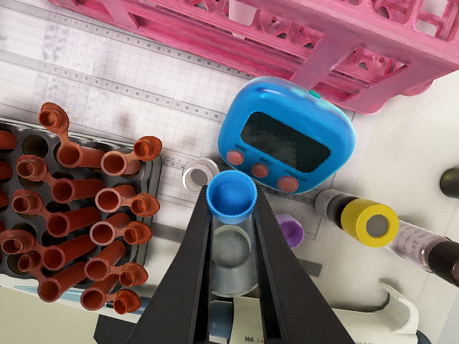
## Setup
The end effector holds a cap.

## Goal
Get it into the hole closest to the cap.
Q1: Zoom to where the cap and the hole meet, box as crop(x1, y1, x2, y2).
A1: crop(160, 150, 320, 310)
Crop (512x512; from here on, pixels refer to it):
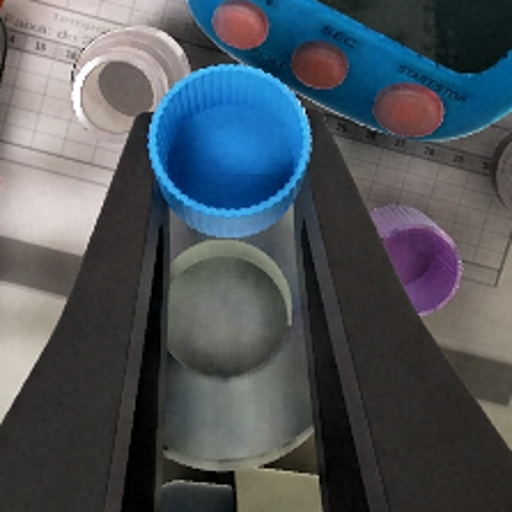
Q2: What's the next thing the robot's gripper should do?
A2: Tilt the cap's back end 12° away from the camera, pivoting on its leading end. Shift the cap 1.2 mm left and 11.0 mm toward the camera. Then slide it straight in.
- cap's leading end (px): (229, 167)
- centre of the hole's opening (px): (223, 304)
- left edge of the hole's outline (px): (154, 304)
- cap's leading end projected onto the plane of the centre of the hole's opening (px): (229, 243)
